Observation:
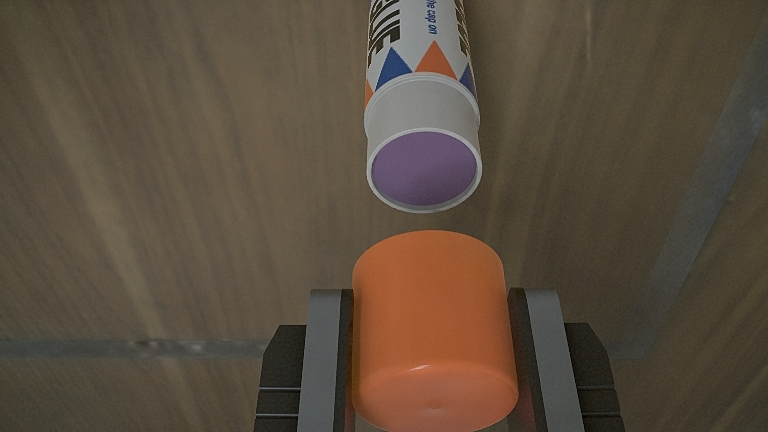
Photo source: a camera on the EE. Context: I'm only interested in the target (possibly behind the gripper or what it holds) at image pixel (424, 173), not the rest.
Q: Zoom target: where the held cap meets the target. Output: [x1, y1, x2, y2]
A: [210, 10, 610, 410]
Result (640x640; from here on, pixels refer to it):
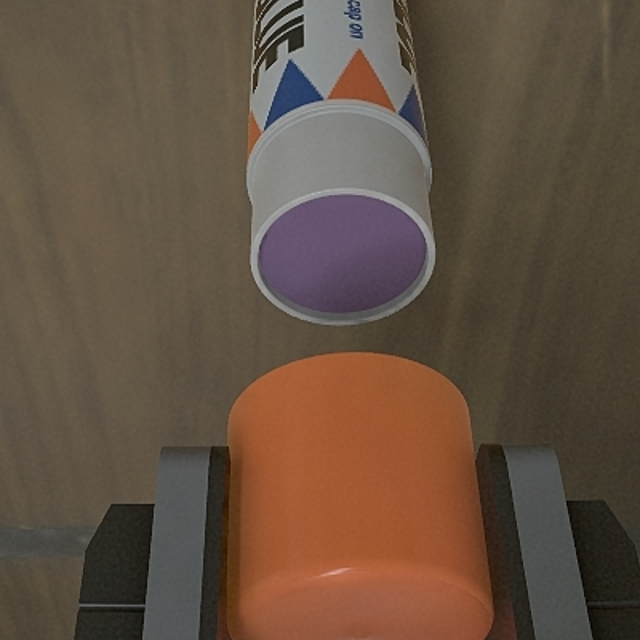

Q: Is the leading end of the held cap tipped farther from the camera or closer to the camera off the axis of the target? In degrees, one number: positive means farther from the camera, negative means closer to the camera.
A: -4

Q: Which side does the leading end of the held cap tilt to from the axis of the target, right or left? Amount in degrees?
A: 0°

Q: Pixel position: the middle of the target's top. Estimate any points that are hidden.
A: (342, 262)

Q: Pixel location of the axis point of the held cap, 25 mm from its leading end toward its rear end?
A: (360, 636)

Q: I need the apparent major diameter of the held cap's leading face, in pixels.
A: 241 px

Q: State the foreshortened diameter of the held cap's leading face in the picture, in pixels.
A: 137 px

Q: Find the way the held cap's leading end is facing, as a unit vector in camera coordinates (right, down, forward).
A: [-0.01, -0.76, 0.65]

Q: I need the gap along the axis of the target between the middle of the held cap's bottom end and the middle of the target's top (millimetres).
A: 29.5 mm

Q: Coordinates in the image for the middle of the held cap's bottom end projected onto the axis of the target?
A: (351, 436)

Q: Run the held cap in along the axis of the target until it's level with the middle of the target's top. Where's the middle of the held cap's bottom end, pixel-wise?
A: (339, 252)
